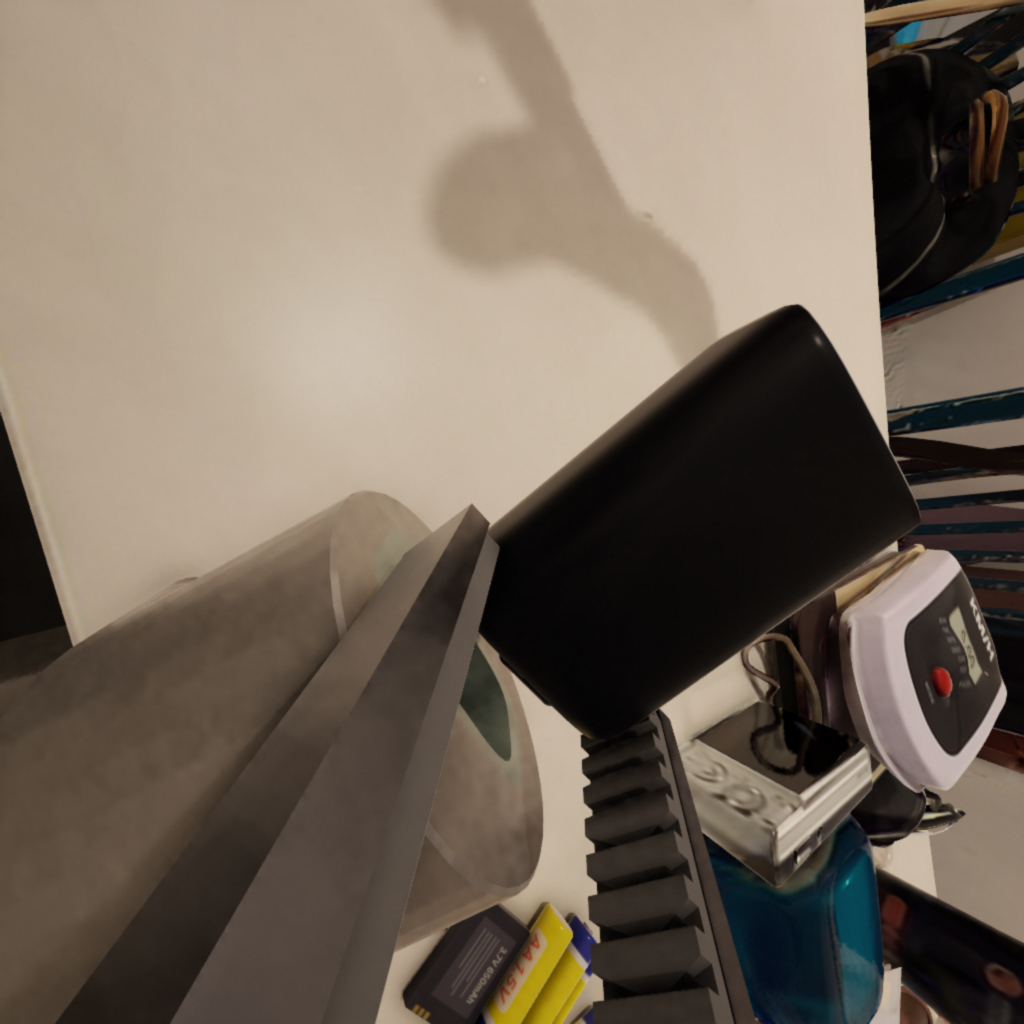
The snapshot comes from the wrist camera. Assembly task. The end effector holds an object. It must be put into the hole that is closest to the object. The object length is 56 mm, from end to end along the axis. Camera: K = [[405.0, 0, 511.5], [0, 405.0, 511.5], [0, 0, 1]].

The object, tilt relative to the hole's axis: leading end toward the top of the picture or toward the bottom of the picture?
down

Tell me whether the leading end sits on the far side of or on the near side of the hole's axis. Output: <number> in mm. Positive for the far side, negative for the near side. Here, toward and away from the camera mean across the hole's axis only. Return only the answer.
-7

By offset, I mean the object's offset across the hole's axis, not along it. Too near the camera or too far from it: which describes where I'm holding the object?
Too near the camera.

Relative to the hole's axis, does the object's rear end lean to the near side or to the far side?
near side

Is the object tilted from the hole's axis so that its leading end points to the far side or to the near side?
far side
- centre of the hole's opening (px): (458, 652)
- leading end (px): (518, 656)
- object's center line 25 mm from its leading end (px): (648, 556)
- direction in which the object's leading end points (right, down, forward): [-0.77, 0.63, 0.12]
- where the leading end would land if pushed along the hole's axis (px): (457, 686)
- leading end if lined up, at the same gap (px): (512, 624)
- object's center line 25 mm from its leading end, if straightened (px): (663, 582)
